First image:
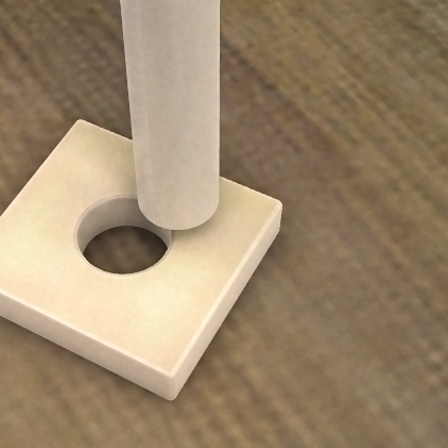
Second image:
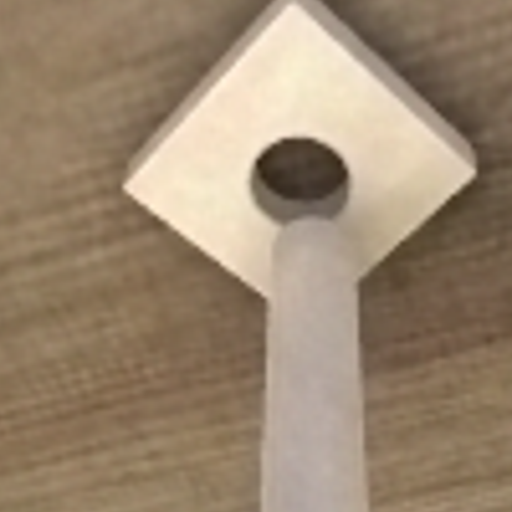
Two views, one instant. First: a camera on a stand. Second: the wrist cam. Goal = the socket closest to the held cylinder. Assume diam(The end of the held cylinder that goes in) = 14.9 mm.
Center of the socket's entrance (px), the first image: (123, 234)
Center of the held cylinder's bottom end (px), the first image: (178, 198)
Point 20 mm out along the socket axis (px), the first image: (118, 164)
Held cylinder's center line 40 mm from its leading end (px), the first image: (175, 32)
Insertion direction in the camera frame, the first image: [0.05, 0.58, 0.82]
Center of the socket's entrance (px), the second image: (300, 184)
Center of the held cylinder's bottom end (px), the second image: (313, 253)
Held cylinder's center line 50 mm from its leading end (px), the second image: (311, 439)
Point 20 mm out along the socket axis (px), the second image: (295, 248)
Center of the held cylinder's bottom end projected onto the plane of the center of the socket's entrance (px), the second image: (313, 239)
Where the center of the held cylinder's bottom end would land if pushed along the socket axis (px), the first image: (178, 213)
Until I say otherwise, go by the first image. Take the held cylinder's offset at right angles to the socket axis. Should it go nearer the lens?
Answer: Yes
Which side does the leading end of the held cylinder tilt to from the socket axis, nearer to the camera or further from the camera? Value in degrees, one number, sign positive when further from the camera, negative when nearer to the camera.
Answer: -1.4
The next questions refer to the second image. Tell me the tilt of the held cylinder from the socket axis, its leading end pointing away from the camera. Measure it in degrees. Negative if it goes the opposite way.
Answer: 0.3
